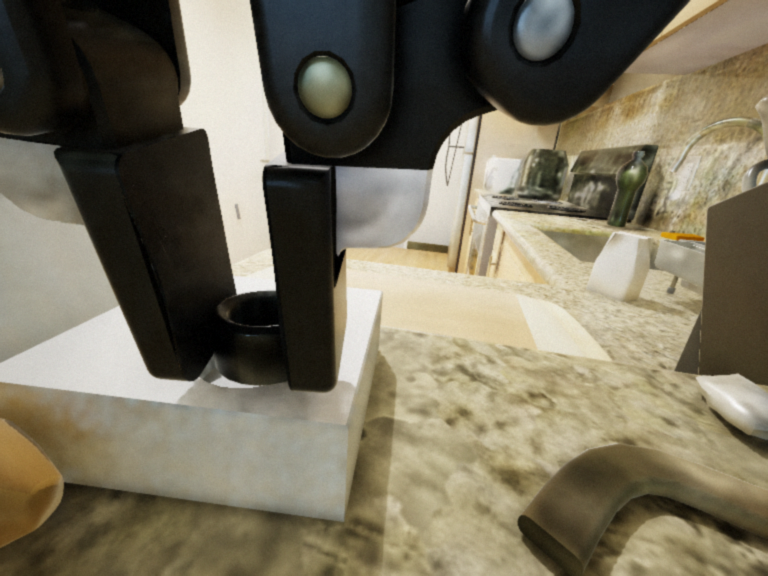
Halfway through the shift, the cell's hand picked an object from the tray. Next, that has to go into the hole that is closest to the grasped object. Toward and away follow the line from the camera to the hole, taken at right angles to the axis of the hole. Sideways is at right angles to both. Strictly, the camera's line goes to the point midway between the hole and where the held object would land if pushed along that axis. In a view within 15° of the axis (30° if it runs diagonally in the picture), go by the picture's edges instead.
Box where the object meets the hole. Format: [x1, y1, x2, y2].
[130, 270, 380, 520]
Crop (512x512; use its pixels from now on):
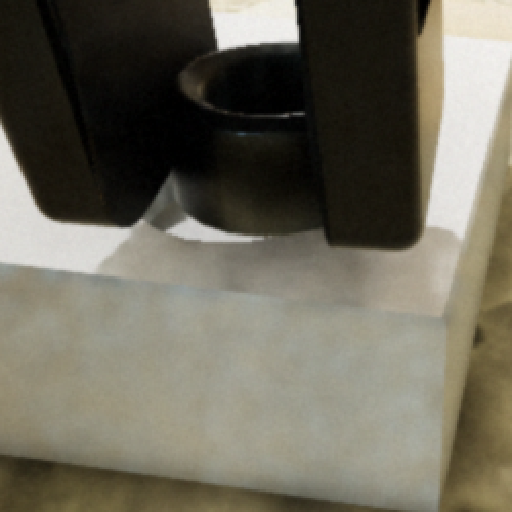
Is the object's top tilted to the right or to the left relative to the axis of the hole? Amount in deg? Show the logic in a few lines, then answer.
Bottom at (284, 178)
10 mm back along its center line: (280, 90)
If it were straight, that would be at (279, 90)
The difference has a component of 0.1 px to the right
At about 11.0 px/mm, that's 0.1 / 11.0 = 0.0 mm
Its top leans asin(0.0 / 10) = 0° that way
Answer: 0°
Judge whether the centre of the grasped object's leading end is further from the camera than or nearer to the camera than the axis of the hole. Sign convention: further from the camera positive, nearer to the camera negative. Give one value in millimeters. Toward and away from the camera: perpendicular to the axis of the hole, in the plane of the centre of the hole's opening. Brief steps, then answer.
Bottom at (284, 178), hole at (254, 173)
Gap along the axis ≈ 3.3 mm
Pushed straight in, it lands at (286, 205)
Its miss has a component of 36.1 px nearer to the camera
Scale that way ≈ 5.16 px/mm
Offset = 36.1 / 5.16 = 7.0 mm
Answer: -7.0
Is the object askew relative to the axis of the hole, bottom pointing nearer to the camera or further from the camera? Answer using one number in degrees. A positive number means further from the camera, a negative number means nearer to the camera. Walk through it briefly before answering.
If it were straight, the object would be seen about 58° from end-on
It's seen about 57° from end-on
Its top leans 58 - 57 = 1° nearer to the camera, so its bottom points further from the camera
Answer: 1
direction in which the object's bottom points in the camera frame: [-0.08, 0.93, 0.36]
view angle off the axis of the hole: 58°
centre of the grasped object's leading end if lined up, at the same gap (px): (252, 148)
